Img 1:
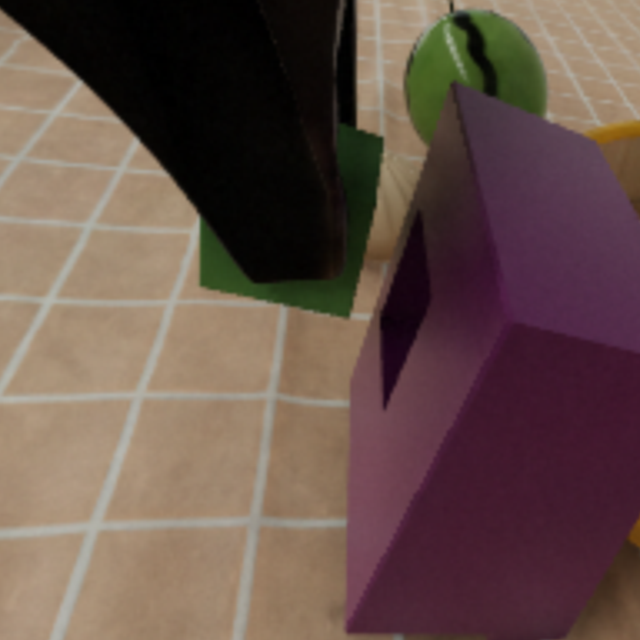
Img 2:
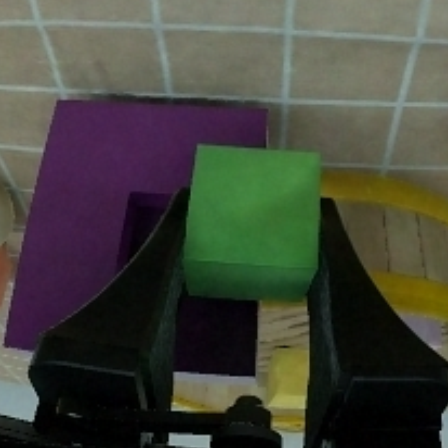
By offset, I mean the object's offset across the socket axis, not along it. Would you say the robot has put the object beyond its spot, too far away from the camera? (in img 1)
Yes
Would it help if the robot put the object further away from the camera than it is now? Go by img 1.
No
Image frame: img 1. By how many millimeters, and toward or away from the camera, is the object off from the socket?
19.8 mm away from the camera.
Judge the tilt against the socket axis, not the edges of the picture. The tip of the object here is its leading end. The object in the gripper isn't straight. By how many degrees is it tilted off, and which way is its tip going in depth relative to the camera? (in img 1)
5°, tip toward the camera
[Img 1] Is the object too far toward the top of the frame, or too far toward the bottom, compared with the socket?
Too far toward the top
